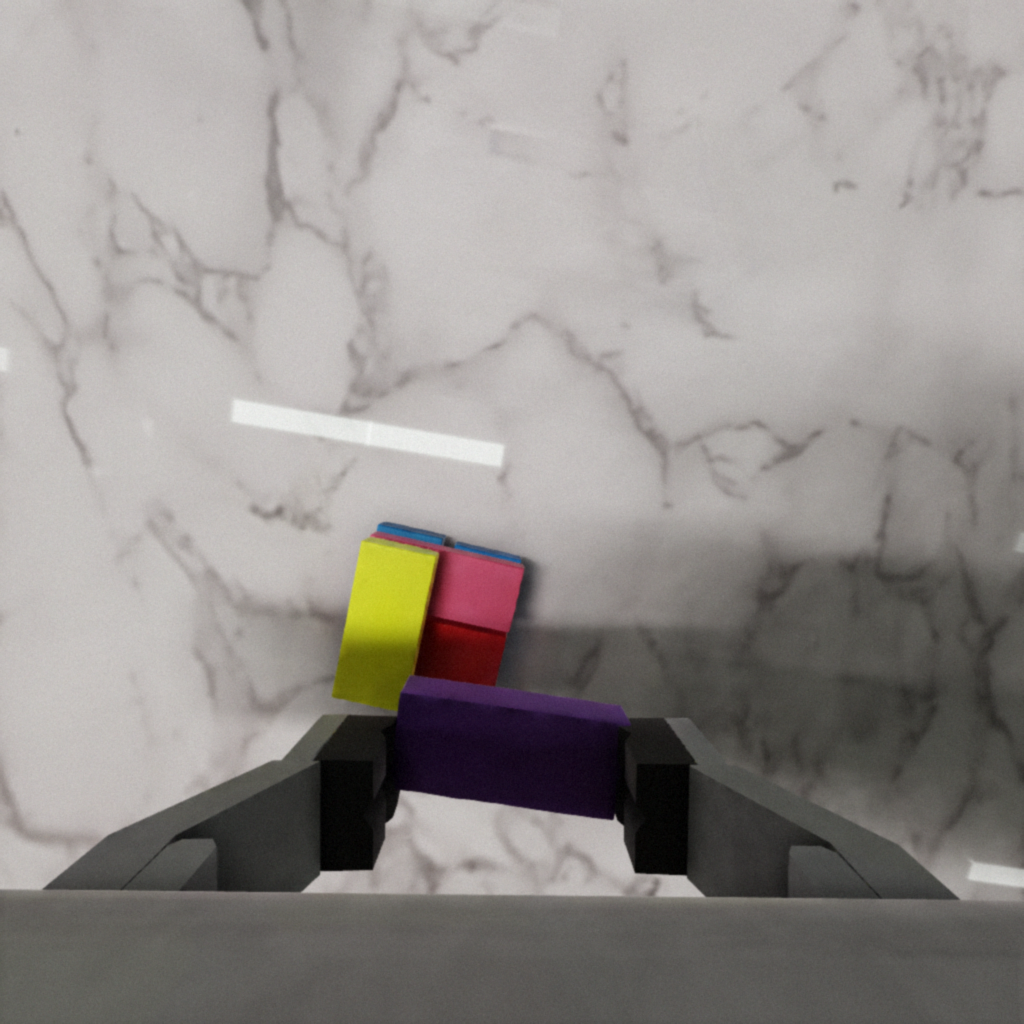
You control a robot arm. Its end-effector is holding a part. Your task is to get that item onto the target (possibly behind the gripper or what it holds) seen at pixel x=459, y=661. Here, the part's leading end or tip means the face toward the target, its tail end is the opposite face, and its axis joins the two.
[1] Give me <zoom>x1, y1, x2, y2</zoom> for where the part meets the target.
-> <zoom>340, 500, 670, 830</zoom>
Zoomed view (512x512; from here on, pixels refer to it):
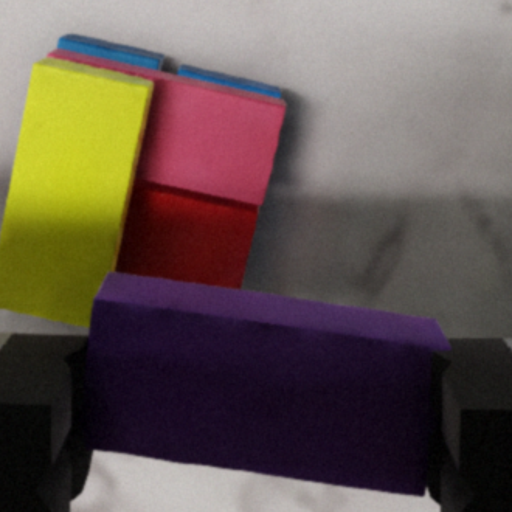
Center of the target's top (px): (184, 251)
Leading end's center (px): (261, 363)
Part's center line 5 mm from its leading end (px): (261, 389)
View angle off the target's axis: 26.2 degrees
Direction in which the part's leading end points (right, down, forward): [0.00, -0.10, 0.99]

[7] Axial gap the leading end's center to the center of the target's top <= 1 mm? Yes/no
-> No
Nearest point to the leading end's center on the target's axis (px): (156, 366)

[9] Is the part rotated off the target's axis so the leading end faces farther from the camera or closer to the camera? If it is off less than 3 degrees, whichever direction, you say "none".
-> none

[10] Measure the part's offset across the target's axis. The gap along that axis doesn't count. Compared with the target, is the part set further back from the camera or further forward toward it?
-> Further forward

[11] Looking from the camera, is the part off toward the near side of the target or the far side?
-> Near side

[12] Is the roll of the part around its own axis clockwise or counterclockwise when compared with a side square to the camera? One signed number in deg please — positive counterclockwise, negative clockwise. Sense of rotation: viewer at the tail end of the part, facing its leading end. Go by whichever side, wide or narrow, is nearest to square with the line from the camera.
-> -8.1

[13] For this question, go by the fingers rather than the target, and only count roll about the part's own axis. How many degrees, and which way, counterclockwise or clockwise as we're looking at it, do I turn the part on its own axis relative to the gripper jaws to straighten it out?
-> 8.1 degrees counterclockwise

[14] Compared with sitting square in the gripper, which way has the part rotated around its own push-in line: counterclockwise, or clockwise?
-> It has rotated clockwise, by 8.1 degrees.

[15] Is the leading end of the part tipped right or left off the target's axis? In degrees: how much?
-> Right, 0.6 degrees

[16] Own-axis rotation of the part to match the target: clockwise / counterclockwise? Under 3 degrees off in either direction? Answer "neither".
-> Clockwise
